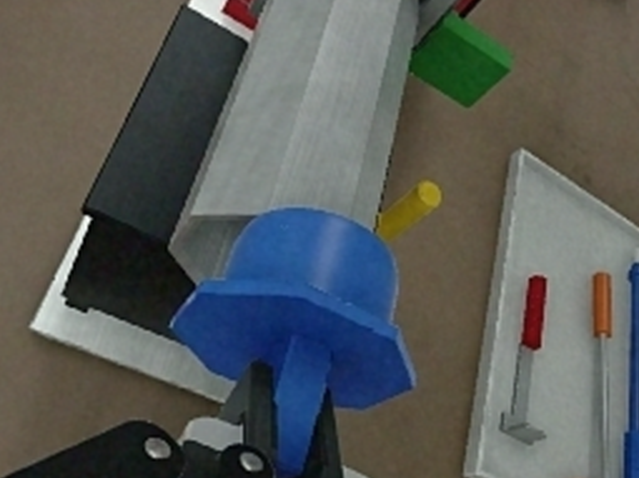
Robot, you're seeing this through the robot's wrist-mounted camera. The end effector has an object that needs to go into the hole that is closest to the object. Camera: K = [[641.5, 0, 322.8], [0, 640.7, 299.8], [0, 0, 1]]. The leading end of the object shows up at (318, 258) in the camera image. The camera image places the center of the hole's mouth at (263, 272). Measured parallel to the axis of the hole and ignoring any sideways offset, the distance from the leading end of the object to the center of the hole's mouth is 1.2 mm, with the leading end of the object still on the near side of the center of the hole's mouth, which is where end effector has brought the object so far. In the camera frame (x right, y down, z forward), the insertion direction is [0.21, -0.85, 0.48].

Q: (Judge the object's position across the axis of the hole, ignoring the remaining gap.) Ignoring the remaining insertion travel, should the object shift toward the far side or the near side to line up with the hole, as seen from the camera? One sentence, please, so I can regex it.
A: It should shift toward the far side.

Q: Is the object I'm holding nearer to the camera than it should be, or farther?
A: It's nearer than it should be.

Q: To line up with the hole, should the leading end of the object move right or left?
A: Left

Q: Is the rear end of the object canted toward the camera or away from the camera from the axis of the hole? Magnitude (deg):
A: Toward, 1°

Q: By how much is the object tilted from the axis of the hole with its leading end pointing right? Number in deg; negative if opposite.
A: 1
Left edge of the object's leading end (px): (241, 235)
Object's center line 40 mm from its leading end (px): (284, 382)
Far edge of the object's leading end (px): (305, 295)
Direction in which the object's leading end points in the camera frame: [0.22, -0.84, 0.50]
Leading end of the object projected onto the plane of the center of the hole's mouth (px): (319, 254)
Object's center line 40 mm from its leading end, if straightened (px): (286, 383)
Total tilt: 1°
